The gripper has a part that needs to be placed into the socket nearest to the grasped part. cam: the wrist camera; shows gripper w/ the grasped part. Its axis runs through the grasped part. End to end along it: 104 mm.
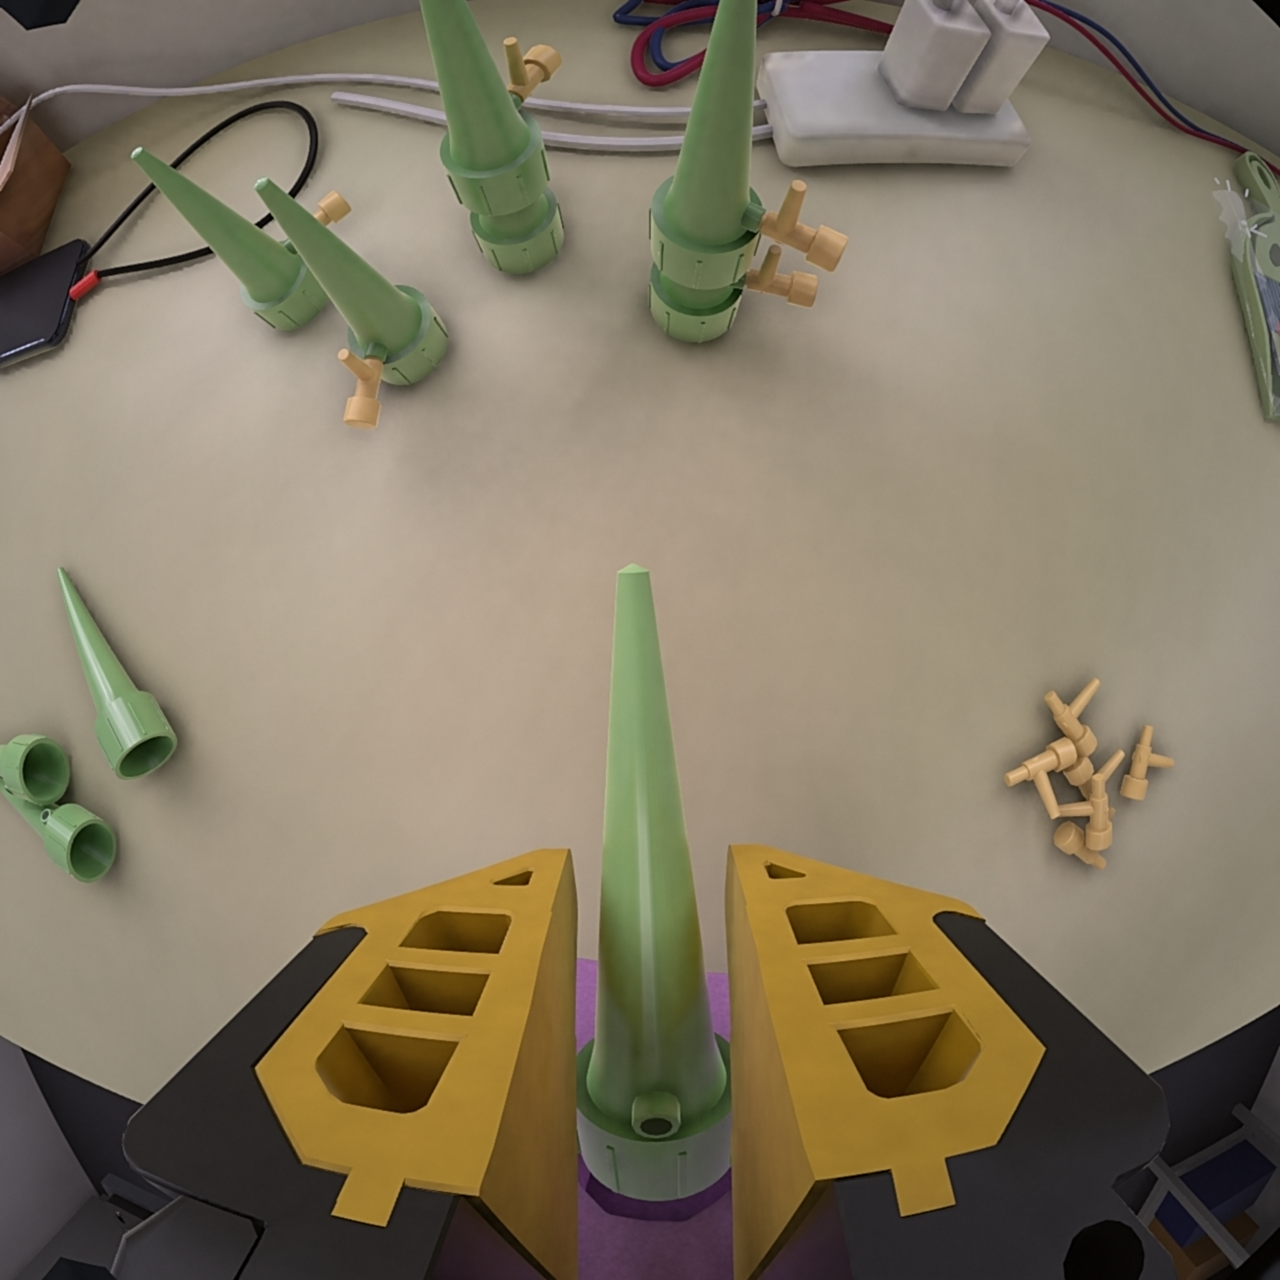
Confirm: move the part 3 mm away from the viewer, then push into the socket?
Not yet. Swing the part's rear end 8 degrees toward the viewer, pivoting on its leading end. Then make that move, and push it straight in.
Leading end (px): [659, 1138]
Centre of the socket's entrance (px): [657, 1145]
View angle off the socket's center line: 26 degrees
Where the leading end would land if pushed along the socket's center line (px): [660, 1155]
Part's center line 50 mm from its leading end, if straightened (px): [649, 978]
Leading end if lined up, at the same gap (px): [656, 1126]
